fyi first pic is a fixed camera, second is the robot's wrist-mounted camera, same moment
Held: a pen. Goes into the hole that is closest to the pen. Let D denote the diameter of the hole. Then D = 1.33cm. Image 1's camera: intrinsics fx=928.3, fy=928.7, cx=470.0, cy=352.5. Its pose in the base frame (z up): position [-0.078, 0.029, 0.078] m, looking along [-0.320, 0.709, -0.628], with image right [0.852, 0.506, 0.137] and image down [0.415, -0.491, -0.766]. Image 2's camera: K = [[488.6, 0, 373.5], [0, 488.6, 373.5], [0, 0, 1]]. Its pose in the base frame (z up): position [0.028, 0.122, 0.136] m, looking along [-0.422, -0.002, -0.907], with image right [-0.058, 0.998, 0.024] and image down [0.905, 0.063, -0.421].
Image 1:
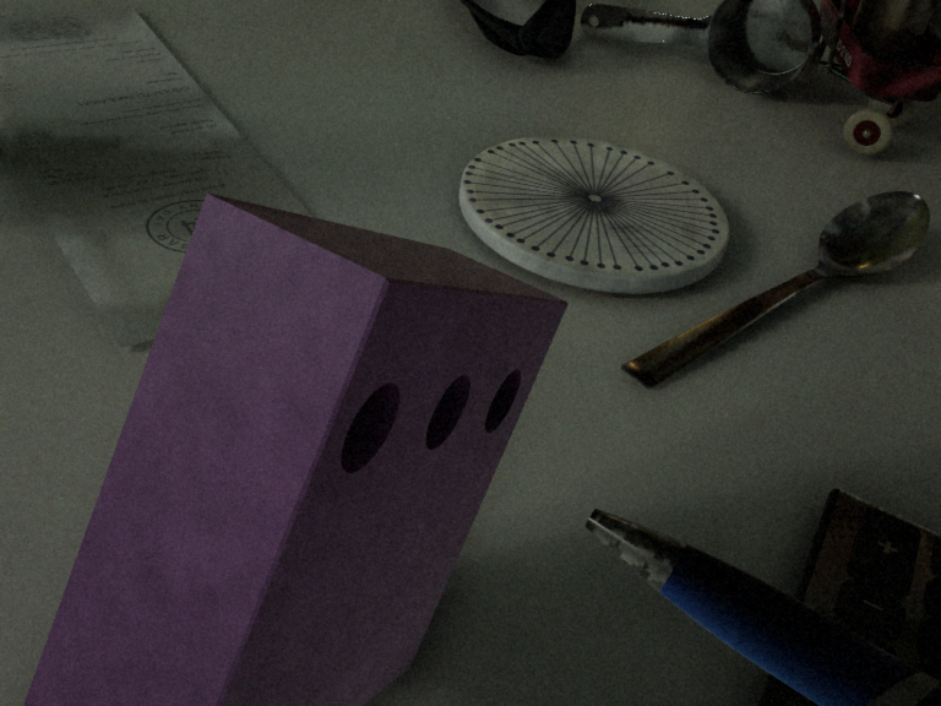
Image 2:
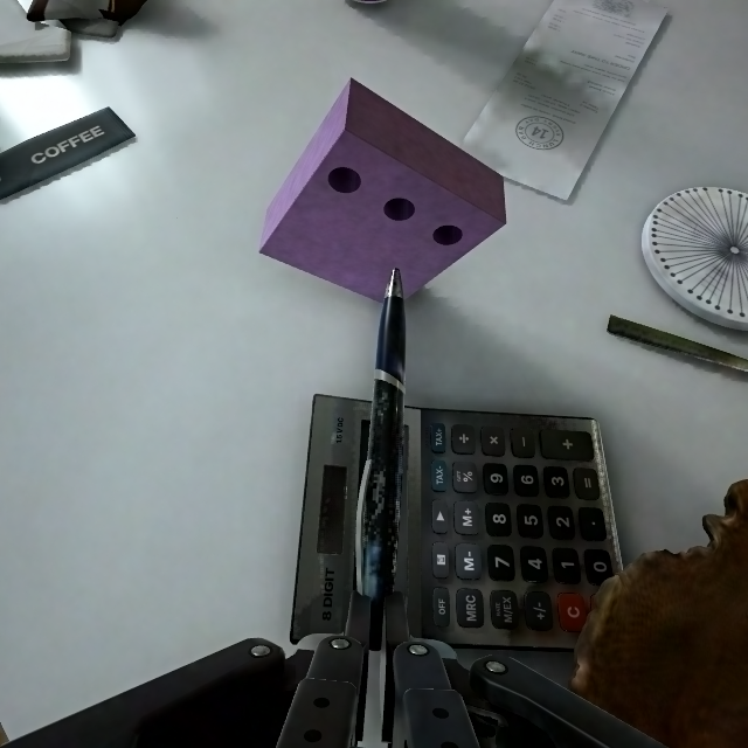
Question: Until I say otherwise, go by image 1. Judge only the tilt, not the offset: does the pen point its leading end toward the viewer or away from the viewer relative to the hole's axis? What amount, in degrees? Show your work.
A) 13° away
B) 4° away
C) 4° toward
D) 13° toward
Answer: If it were straight, the pen would be seen about 82° from end-on
It's seen about 86° from end-on
Its back end leans 86 - 82 = 4° away from the viewer, so its leading end points toward the viewer
So: C

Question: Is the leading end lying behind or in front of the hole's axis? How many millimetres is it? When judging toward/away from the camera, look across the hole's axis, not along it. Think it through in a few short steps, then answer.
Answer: Image 1: leading end at (590, 517), hole at (448, 412)
Image 2: leading end at (395, 270), hole at (399, 209)
Let g be the gap along the axis, d the offset away from image 1's camera, and s the offset downward in image 1
s ≈ 4.3 mm
In image 1 it looks 27.1 mm out along the axis: 0.95 g + 0.31 d = 27.1
In image 2 it looks -0.3 mm across the axis (right is positive): 0.66 d - 0.75 s = -0.3
Solving: g = 27.1 mm, d = 4.4 mm
So: 4.4 mm behind

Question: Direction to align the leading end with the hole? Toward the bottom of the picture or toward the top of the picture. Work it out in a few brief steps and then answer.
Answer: Leading end at (590, 517), hole at (448, 412)
Gap along the axis ≈ 27.0 mm
Pushed straight in, it lands at (443, 439)
Its miss has a component of 26.6 px toward the bottom of the picture
Scale that way ≈ 6.17 px/mm
Offset = 26.6 / 6.17 = 4.3 mm
So: up

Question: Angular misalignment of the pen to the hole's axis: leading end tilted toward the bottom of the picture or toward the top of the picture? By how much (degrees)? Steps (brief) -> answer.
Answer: Leading end at (590, 517)
30 mm back along its center line: (767, 626)
If it were straight, that would be at (774, 614)
The difference has a component of 13.9 px toward the bottom of the picture
At about 6.89 px/mm, that's 13.9 / 6.89 = 2.0 mm
Its back end leans asin(2.0 / 30) = 4° that way, so its leading end points toward the top of the picture
So: 4° up
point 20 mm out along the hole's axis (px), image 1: (558, 469)
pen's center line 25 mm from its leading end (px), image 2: (392, 324)
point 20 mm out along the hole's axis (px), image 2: (397, 246)
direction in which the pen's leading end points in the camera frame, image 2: [0.06, -0.94, 0.33]
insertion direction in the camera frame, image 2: [0.06, -0.90, 0.42]
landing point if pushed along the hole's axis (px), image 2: (398, 219)

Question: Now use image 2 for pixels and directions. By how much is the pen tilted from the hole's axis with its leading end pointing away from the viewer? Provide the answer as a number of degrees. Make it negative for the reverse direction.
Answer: -5

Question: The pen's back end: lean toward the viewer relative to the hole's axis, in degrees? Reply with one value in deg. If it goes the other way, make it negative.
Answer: -5
